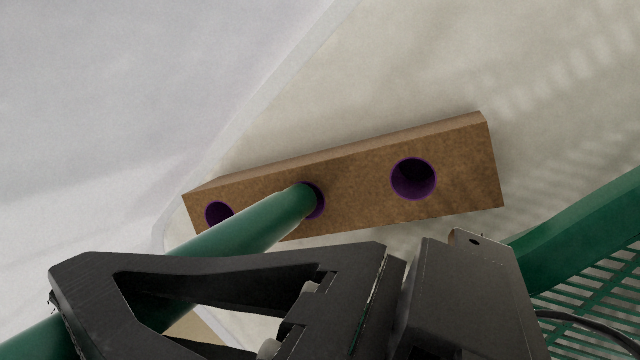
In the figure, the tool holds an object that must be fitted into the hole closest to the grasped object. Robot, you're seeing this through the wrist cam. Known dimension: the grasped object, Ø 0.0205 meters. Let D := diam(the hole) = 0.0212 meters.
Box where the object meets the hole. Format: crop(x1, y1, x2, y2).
crop(220, 150, 360, 290)
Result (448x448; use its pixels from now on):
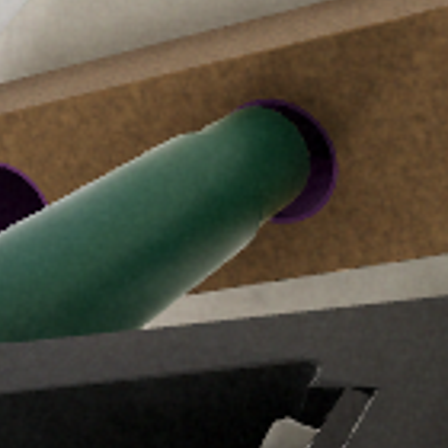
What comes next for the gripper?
Tilt the object's rear end 5 deg right, pivoting on its leading end. Move the object 1.2 mm right and 1.9 mm down in the image. Then push it straight in.
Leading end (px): (261, 157)
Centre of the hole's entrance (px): (274, 161)
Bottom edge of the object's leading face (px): (261, 207)
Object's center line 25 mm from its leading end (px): (189, 205)
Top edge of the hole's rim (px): (274, 103)
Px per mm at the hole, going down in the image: 5.4
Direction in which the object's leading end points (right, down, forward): [0.40, -0.25, 0.88]
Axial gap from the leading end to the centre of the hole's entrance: 3.3 mm
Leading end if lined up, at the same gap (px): (268, 168)
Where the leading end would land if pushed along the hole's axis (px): (268, 151)
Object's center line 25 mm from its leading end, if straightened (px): (203, 212)
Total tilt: 6 deg
